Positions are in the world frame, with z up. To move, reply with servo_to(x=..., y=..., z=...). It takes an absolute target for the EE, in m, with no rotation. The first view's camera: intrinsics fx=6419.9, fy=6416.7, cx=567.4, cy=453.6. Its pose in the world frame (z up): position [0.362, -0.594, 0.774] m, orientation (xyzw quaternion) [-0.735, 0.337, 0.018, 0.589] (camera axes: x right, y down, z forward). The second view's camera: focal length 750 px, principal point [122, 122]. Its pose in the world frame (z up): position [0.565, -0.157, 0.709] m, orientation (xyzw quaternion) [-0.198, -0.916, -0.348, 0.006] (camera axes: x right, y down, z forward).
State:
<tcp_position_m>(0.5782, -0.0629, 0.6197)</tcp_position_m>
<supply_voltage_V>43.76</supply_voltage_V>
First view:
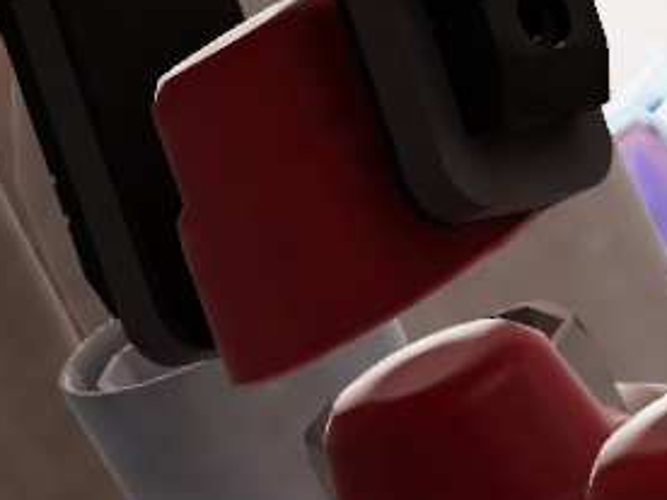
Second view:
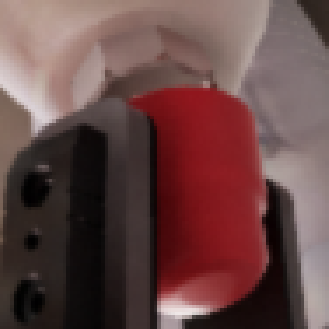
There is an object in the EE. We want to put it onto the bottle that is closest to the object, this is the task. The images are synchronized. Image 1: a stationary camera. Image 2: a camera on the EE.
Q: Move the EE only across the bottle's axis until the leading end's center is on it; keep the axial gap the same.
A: servo_to(x=0.5784, y=-0.0627, z=0.6197)

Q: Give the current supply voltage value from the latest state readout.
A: 43.76 V
